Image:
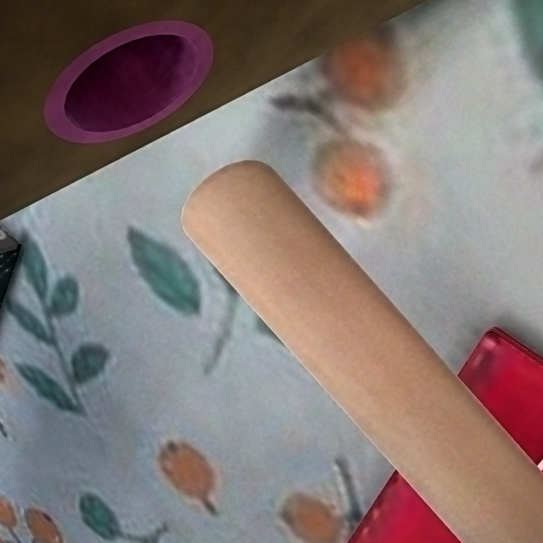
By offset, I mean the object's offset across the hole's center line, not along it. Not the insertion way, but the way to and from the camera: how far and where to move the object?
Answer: 4 mm closer to the camera
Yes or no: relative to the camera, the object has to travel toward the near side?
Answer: Yes
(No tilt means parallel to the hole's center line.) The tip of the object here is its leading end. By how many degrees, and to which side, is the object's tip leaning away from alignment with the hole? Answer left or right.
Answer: 2 degrees, left
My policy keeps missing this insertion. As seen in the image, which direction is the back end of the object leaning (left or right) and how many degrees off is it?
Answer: Right, 2 degrees
